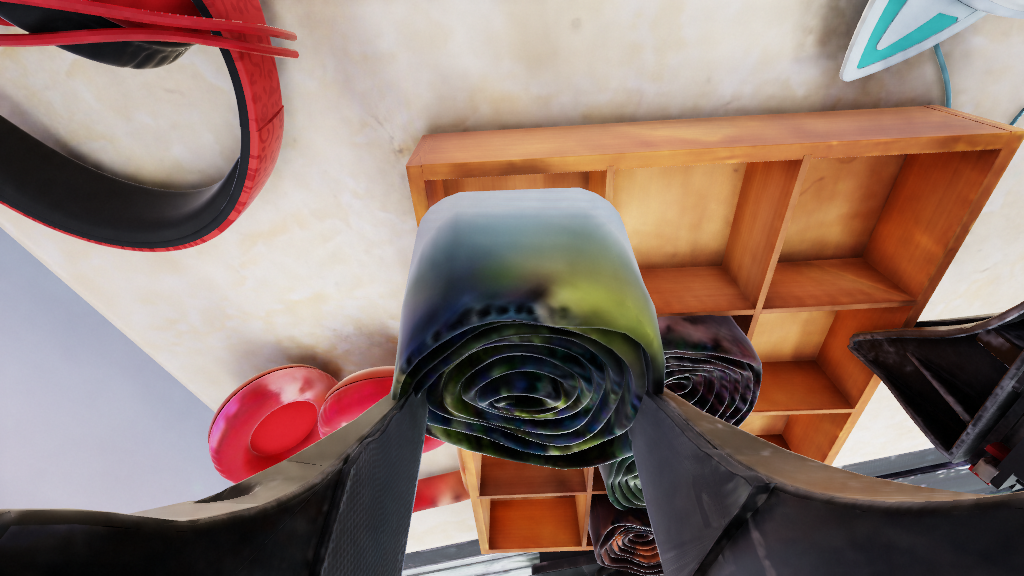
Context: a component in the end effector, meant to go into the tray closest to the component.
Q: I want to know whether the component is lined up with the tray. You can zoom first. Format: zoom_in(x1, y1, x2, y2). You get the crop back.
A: zoom_in(250, 0, 800, 550)
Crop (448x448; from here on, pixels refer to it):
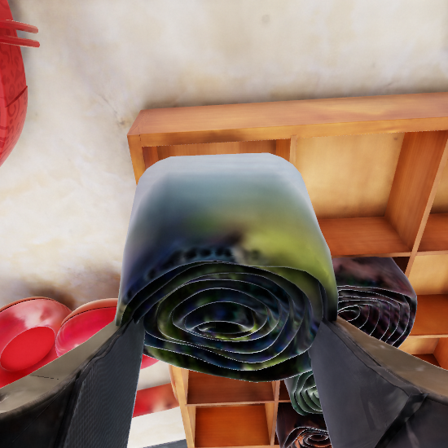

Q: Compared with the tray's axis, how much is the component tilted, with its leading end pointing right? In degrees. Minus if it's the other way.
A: +1

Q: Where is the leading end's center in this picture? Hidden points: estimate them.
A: (220, 222)

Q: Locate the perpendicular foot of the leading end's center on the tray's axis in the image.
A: (220, 244)

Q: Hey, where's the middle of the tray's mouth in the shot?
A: (219, 208)

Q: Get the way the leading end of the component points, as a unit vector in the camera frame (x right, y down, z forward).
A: [0.00, -0.69, 0.72]

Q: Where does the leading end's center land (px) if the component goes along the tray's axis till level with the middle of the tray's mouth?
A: (219, 188)

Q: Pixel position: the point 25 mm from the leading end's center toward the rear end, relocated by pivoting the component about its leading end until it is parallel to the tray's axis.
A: (222, 253)

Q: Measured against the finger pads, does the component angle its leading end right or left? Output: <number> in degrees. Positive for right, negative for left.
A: +1

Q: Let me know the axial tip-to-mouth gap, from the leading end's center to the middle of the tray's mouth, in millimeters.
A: 37 mm

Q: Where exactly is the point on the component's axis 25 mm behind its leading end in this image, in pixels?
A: (221, 260)

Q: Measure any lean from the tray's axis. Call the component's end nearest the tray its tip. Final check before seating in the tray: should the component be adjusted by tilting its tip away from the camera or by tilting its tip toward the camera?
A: It should be adjusted by tilting its tip 9° away from the camera.

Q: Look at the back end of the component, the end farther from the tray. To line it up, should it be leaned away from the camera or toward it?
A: Toward it

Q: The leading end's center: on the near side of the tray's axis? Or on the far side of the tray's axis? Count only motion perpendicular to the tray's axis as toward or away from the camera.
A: Near side

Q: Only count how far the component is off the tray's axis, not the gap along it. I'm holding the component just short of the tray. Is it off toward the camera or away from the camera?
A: It's off toward the camera.
